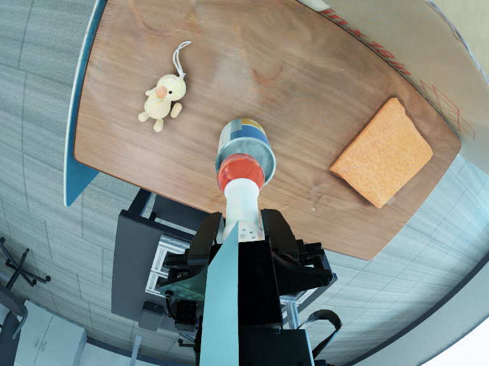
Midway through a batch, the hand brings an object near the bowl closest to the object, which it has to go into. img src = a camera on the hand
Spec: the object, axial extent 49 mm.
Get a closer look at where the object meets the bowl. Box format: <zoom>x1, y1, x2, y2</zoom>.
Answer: <zoom>140, 120, 300, 280</zoom>
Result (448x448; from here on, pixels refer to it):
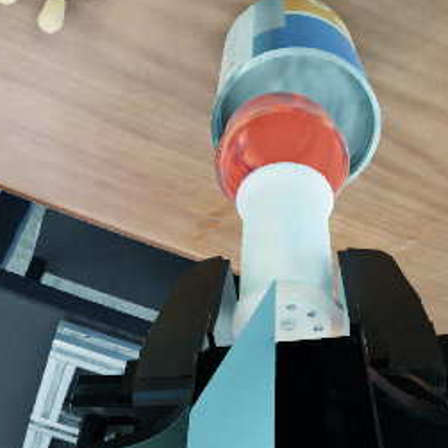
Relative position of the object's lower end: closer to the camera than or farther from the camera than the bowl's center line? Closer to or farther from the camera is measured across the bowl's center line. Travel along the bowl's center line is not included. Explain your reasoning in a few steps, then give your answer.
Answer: Leading end at [284, 200], bowl at [282, 167]
Gap along the axis ≈ 29.7 mm
Pushed straight in, it lands at [282, 153]
Its miss has a component of 14.5 px closer to the camera
Scale that way ≈ 2.53 px/mm
Offset = 14.5 / 2.53 = 5.7 mm
Final answer: closer
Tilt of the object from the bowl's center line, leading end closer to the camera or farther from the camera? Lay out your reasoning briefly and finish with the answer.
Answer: If it were straight, the object would be seen about 33° from end-on
It's seen about 41° from end-on
Its tail end leans 41 - 33 = 8° farther from the camera, so its leading end points closer to the camera
Final answer: closer
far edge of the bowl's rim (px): [285, 218]
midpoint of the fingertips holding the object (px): [286, 282]
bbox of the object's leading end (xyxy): [236, 162, 332, 234]
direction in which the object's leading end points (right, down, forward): [-0.02, -0.63, 0.78]
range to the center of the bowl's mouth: 23.1 cm
